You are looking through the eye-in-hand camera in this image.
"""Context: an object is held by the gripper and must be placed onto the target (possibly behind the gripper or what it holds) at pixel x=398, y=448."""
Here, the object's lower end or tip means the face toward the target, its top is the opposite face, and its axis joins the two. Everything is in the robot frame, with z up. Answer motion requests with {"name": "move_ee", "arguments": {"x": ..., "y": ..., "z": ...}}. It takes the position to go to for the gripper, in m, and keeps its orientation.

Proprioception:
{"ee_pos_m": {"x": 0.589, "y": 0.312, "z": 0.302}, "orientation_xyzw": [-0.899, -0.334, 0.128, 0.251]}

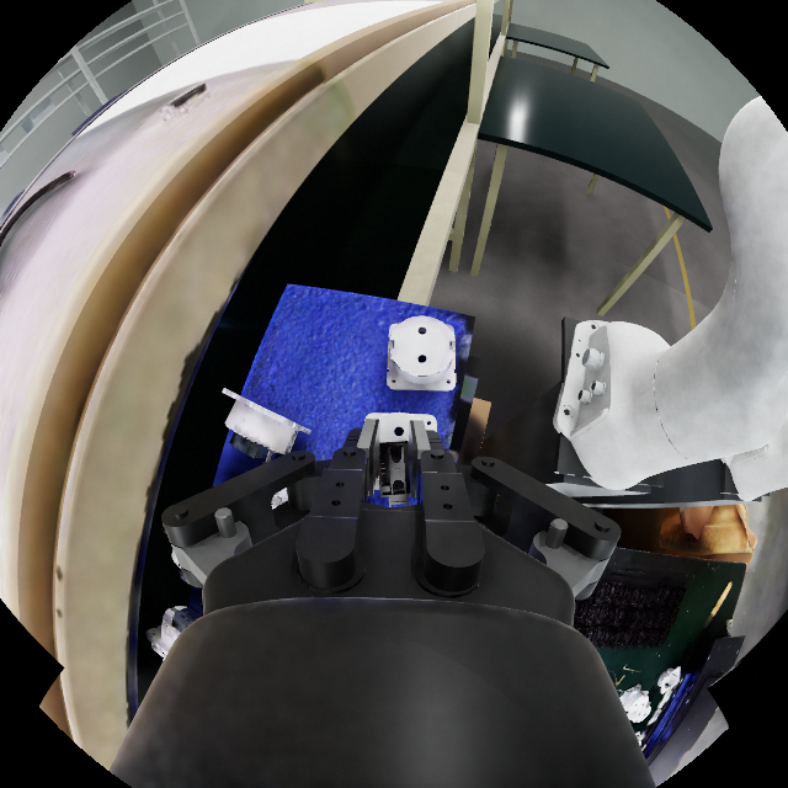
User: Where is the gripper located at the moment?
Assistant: {"x": 0.589, "y": 0.312, "z": 0.302}
